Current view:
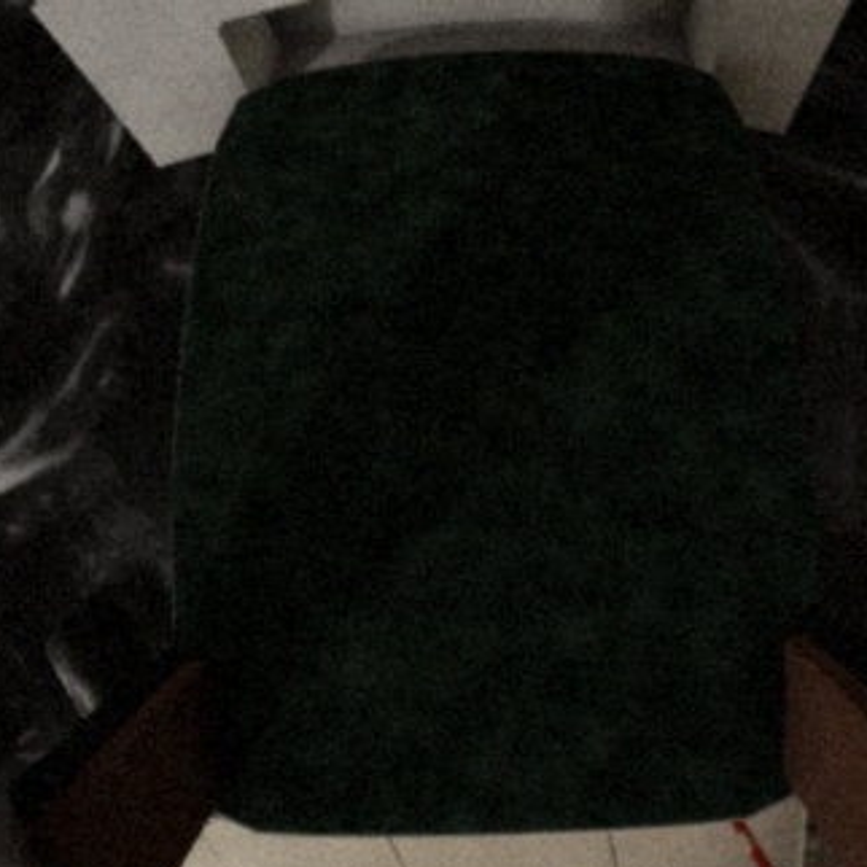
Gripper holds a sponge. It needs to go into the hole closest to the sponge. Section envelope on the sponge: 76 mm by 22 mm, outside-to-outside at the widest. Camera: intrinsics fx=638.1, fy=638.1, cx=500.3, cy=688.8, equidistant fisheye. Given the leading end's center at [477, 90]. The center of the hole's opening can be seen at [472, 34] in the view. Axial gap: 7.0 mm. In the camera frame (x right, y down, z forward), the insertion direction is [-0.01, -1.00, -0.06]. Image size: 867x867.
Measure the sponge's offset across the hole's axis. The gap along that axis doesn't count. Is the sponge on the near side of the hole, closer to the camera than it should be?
No

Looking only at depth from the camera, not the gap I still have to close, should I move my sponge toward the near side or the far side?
Toward the near side.

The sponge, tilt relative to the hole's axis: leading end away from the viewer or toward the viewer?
Toward

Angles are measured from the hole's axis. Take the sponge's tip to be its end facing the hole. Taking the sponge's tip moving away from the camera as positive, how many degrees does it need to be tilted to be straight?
2°

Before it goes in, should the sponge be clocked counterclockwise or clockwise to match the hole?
counterclockwise

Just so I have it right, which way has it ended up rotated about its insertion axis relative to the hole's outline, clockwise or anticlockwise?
Clockwise
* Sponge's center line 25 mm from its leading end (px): [481, 198]
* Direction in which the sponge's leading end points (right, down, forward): [-0.03, -0.99, -0.10]
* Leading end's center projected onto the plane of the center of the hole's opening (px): [478, 67]
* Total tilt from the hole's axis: 3 degrees
